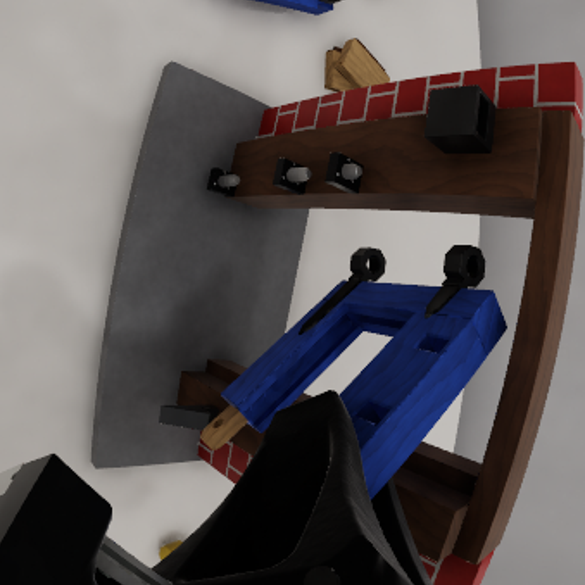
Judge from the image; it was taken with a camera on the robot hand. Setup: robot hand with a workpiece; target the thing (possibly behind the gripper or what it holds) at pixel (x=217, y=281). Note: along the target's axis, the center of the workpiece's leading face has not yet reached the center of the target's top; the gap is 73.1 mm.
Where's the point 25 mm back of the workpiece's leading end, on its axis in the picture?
(326, 358)

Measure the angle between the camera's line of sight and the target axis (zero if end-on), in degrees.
34

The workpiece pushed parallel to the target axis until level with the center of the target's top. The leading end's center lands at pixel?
(205, 316)

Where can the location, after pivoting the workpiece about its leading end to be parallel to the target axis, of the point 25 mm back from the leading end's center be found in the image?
(337, 362)

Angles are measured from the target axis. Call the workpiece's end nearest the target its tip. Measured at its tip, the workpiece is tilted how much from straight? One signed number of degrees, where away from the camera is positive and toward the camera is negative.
+14°

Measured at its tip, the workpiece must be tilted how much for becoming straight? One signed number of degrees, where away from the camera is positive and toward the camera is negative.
-14°

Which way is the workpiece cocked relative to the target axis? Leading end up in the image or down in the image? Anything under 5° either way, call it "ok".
ok
